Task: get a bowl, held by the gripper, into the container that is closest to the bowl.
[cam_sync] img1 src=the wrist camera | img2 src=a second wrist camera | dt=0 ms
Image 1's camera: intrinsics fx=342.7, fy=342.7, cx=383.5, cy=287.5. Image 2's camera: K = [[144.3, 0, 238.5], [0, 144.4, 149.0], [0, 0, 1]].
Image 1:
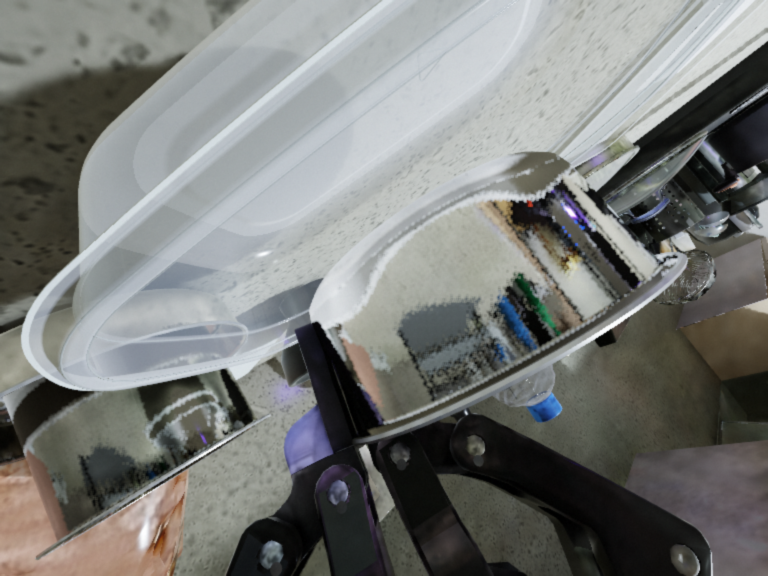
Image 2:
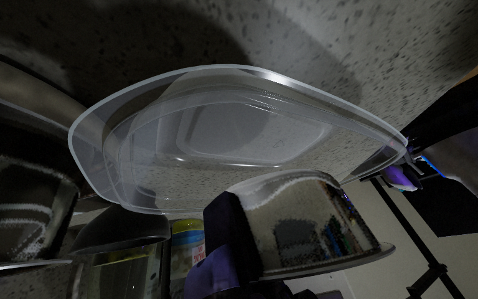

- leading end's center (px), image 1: (426, 242)

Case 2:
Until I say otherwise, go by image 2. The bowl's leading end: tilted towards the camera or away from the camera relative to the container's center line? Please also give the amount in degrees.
away, 2.1°

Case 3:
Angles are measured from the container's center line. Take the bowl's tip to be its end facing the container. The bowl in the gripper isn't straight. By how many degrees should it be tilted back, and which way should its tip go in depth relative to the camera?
2.1°, tip toward the camera
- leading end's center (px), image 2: (268, 194)
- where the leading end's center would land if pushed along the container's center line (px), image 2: (266, 186)
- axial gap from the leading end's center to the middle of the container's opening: 6.4 mm
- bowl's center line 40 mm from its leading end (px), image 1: (489, 340)
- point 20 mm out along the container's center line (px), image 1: (478, 253)
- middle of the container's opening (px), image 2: (277, 186)
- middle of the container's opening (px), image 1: (445, 207)

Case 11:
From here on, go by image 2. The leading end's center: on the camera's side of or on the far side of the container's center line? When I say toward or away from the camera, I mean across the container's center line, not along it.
camera's side

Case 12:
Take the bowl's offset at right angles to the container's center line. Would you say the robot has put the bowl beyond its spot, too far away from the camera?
No
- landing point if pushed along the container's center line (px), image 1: (416, 228)
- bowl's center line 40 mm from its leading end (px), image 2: (285, 254)
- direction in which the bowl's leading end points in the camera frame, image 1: [-0.50, -0.84, 0.19]
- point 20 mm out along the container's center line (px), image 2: (285, 210)

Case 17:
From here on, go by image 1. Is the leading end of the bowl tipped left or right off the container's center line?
right
